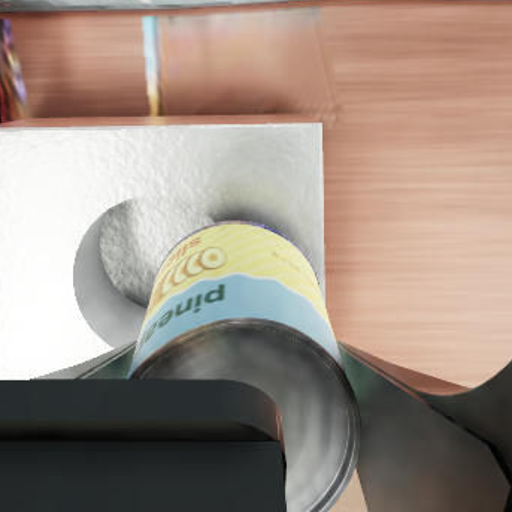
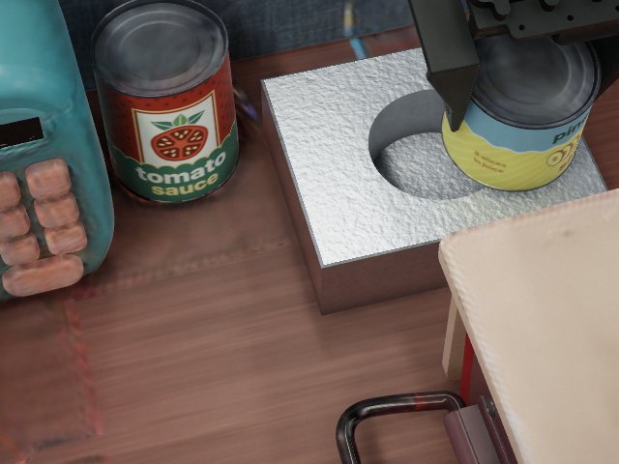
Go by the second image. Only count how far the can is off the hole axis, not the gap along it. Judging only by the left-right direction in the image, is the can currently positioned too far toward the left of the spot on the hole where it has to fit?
No
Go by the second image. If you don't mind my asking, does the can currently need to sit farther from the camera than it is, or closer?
closer
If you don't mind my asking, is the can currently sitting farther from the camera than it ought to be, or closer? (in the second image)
farther
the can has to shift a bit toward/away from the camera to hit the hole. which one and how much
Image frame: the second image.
toward, 8 mm
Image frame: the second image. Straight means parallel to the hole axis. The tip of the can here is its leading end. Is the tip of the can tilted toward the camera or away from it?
away
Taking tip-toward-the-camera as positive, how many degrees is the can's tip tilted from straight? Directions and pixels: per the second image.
-6.4 degrees
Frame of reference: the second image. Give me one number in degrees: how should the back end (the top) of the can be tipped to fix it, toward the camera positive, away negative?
-6.4°
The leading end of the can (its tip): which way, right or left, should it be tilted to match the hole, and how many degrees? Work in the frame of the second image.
Right, 3.2°
